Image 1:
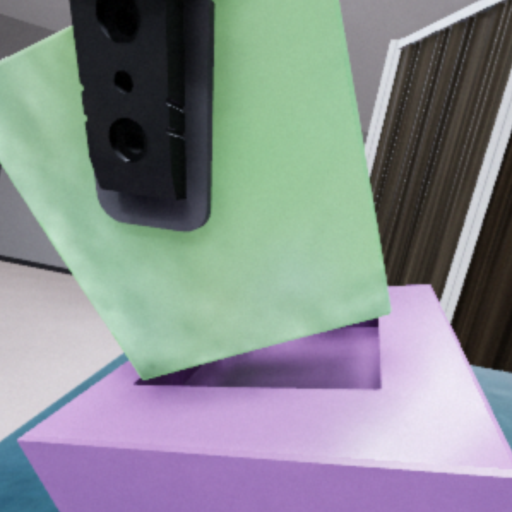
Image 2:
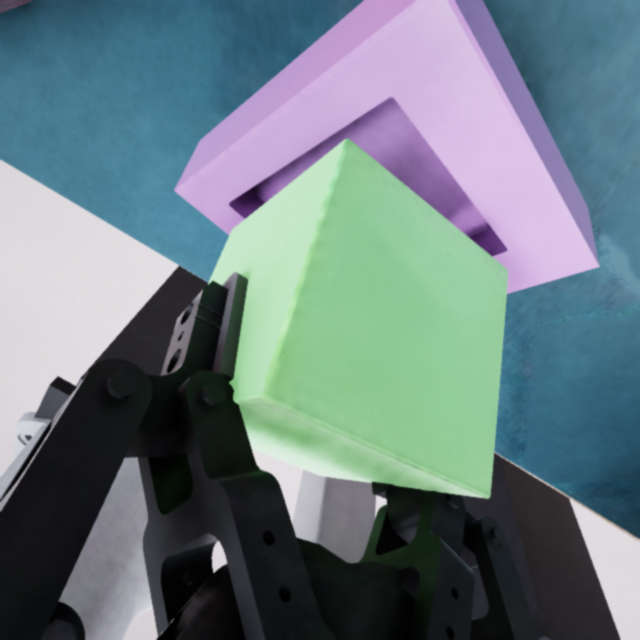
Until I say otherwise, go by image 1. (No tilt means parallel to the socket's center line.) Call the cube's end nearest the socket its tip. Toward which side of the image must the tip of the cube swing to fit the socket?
Left

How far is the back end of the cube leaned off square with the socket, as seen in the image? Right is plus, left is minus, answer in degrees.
-10°
